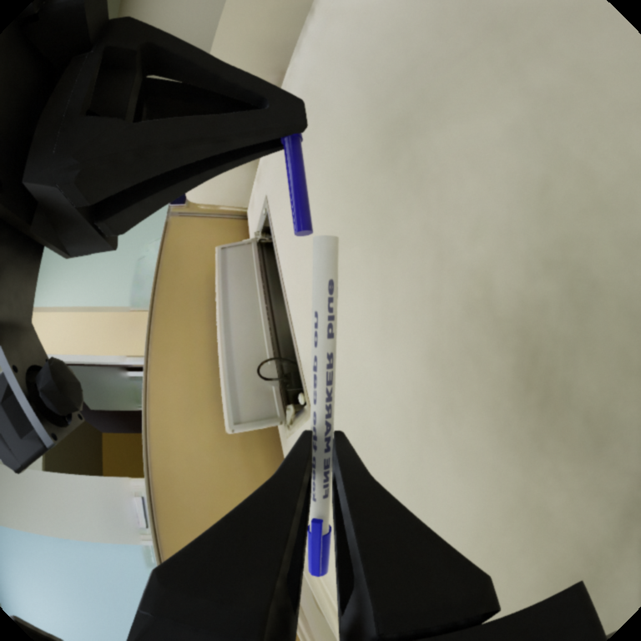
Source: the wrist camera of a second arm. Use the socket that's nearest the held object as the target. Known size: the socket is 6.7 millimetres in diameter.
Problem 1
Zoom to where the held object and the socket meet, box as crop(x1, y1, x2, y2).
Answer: crop(250, 150, 360, 260)
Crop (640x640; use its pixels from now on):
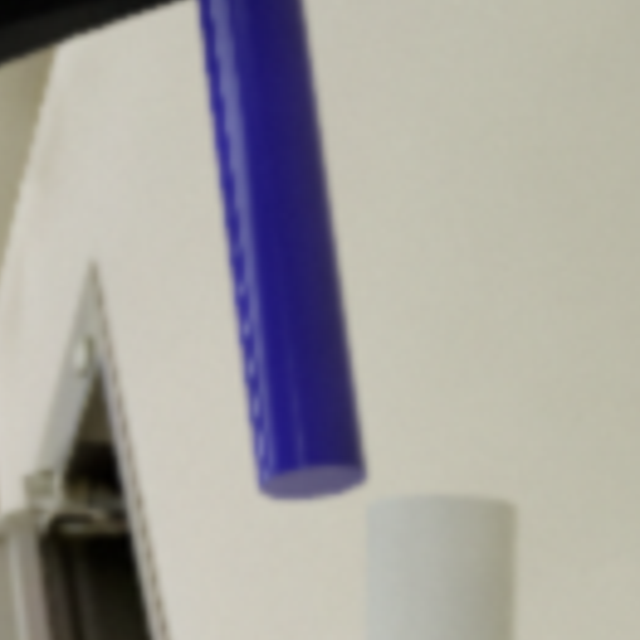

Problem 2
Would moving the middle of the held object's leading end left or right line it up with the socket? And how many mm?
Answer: Right, 7.0 mm

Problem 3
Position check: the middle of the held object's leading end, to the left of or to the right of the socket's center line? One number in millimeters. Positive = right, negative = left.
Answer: -7.0

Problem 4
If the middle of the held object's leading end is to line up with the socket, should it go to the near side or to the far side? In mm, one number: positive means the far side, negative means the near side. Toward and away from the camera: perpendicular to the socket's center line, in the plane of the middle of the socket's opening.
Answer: -0.3

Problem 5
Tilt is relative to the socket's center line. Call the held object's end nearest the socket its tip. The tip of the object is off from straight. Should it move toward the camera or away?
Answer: away

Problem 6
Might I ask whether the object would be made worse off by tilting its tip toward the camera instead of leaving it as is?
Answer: Yes

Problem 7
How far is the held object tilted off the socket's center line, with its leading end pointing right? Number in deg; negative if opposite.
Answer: +9

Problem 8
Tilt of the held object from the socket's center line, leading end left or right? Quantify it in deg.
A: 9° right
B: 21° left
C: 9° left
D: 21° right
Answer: A

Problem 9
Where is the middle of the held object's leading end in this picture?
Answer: (313, 483)

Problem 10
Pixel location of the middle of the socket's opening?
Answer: (442, 506)

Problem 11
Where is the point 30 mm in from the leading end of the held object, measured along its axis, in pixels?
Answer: (254, 27)

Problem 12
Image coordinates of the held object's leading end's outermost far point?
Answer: (316, 498)

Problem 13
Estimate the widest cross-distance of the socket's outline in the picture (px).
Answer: 125 px

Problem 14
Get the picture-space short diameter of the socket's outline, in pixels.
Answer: 19 px

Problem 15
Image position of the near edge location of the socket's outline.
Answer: (445, 497)

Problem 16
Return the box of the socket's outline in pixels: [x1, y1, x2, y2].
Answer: [380, 496, 505, 516]

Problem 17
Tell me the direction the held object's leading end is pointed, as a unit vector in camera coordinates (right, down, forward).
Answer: [0.13, 0.99, 0.00]

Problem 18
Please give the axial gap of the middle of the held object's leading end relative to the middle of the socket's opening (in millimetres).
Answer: 1.2 mm

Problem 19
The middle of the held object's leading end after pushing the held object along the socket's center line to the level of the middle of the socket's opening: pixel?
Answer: (313, 505)
